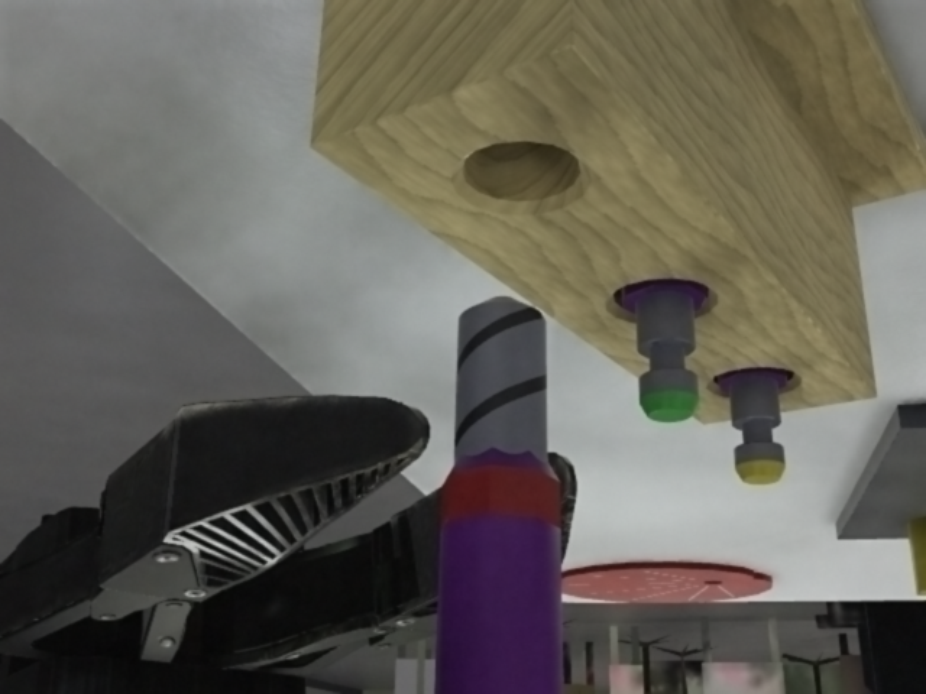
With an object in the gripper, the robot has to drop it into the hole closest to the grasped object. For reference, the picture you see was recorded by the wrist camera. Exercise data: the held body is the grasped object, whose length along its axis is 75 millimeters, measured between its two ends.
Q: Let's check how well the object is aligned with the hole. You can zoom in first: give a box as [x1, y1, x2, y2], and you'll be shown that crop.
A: [150, 80, 710, 640]
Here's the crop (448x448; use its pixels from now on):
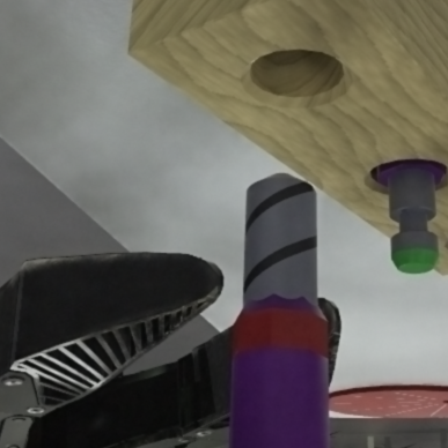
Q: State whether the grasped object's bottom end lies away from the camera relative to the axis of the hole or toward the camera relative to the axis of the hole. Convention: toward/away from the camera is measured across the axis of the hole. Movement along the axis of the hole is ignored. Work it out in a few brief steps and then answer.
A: Leading end at (281, 178), hole at (296, 80)
Gap along the axis ≈ 17.1 mm
Pushed straight in, it lands at (282, 92)
Its miss has a component of 11.3 px away from the camera
Scale that way ≈ 2.92 px/mm
Offset = 11.3 / 2.92 = 3.9 mm
Answer: away
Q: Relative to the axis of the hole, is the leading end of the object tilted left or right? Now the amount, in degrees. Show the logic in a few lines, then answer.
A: Leading end at (281, 178)
30 mm back along its center line: (279, 347)
If it were straight, that would be at (279, 350)
The difference has a component of 0.3 px right
At about 6.36 px/mm, that's 0.3 / 6.36 = 0.0 mm
Its tail end leans asin(0.0 / 30) = 0° that way
Answer: 0°
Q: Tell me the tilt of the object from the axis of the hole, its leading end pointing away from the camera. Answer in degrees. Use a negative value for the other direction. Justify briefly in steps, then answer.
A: If it were straight, the object would be seen about 65° from end-on
It's seen about 62° from end-on
Its tail end leans 65 - 62 = 3° toward the camera, so its leading end points away from the camera
Answer: +3
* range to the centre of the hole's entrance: 14.5 cm
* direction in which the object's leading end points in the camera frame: [0.03, -0.90, 0.43]
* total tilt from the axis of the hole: 3°
